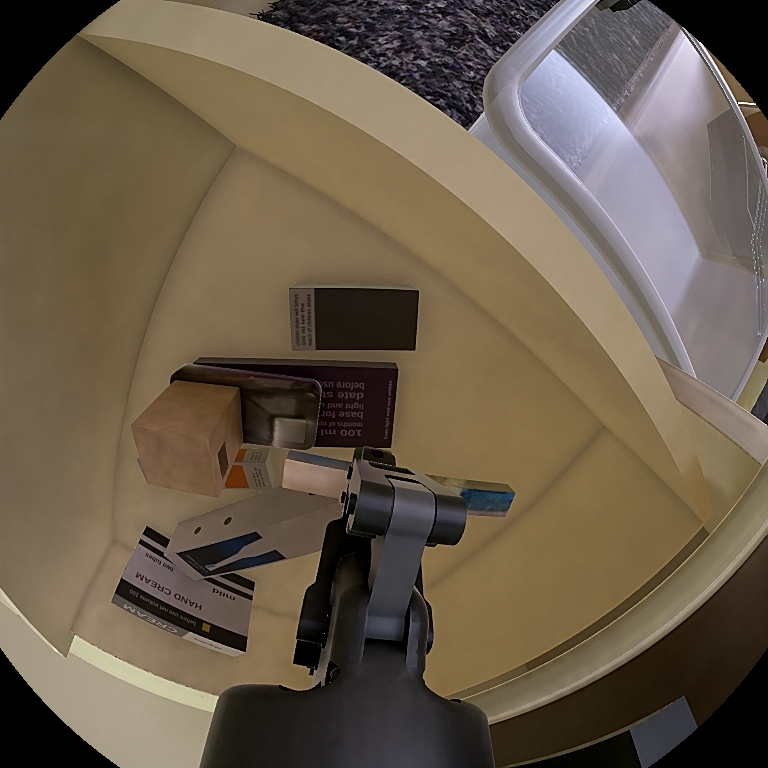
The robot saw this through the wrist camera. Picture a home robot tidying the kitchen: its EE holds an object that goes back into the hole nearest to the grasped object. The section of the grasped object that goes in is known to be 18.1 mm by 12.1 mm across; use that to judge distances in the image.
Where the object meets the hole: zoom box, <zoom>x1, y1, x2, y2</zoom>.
<zoom>140, 390, 370, 620</zoom>
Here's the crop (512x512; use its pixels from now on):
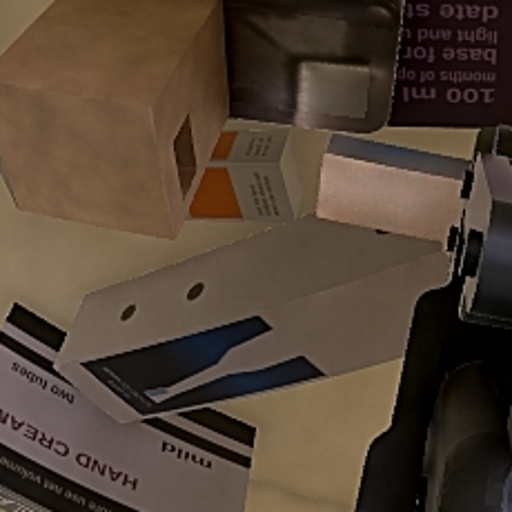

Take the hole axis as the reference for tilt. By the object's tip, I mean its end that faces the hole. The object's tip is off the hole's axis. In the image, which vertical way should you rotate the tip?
Down

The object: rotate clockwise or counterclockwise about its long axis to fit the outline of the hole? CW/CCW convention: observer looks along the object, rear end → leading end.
Counterclockwise

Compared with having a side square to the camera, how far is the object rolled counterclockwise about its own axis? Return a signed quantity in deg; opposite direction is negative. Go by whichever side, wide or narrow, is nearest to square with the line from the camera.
29

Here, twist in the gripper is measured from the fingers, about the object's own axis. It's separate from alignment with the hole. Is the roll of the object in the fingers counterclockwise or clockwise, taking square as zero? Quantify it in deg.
Clockwise, 10°
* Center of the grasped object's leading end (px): (323, 174)
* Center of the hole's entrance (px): (185, 157)
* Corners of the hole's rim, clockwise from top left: (188, 111), (197, 170), (183, 202), (172, 142)
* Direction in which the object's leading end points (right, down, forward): [-0.97, -0.21, -0.14]
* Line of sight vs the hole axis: 72°
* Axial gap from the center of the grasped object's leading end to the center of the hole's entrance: 36 mm
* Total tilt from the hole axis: 7°
